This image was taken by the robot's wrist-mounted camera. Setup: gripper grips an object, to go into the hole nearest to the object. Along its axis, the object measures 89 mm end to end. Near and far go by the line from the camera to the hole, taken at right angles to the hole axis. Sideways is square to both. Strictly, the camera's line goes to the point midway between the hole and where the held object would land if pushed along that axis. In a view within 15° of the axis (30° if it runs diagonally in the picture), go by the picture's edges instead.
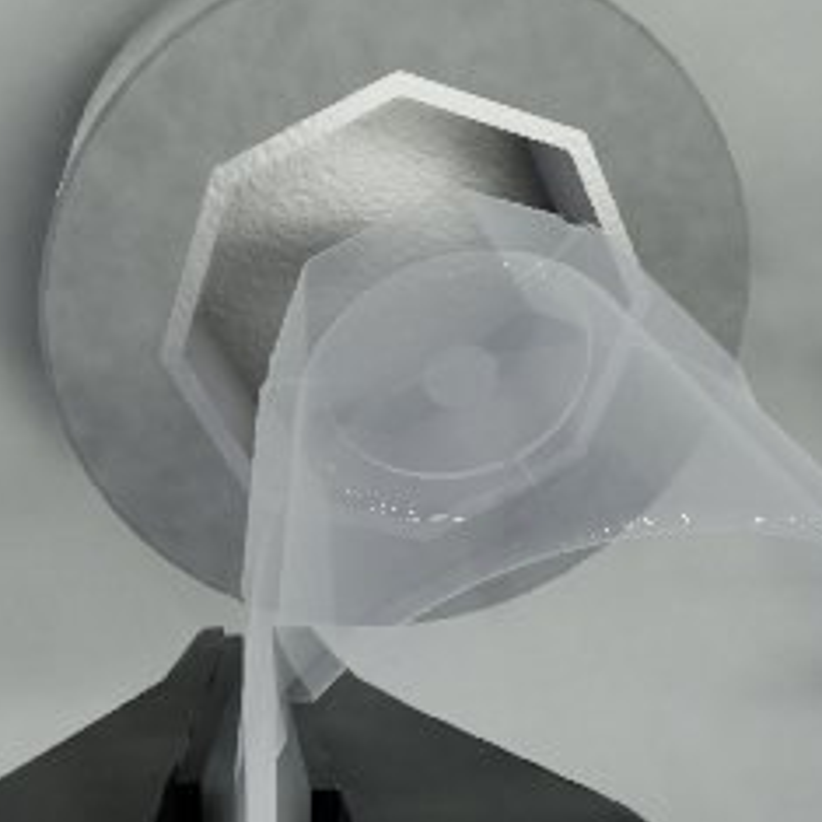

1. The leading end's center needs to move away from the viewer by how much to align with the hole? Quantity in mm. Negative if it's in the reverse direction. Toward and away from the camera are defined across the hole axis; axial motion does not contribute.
-7
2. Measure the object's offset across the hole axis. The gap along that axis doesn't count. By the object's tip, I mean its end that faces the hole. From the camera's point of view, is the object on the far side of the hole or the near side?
The far side
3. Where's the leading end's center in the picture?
(456, 364)
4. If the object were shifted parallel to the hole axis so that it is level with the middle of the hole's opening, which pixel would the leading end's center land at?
(448, 350)
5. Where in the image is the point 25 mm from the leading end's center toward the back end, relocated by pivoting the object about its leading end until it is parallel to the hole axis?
(491, 427)
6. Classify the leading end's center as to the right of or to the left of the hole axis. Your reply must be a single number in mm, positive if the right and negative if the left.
3
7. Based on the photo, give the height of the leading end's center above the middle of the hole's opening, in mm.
7
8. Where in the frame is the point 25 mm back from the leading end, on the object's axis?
(488, 454)
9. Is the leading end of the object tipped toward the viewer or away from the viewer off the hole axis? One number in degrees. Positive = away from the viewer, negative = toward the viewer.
-10
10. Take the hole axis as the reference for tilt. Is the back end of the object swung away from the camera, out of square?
Yes
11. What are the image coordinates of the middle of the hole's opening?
(413, 326)
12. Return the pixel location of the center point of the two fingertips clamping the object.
(262, 751)
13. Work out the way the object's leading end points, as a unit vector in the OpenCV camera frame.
[-0.17, -0.58, 0.80]
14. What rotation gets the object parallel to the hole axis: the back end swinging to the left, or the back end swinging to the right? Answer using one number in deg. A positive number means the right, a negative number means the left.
6
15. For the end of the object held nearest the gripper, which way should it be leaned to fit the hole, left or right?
right
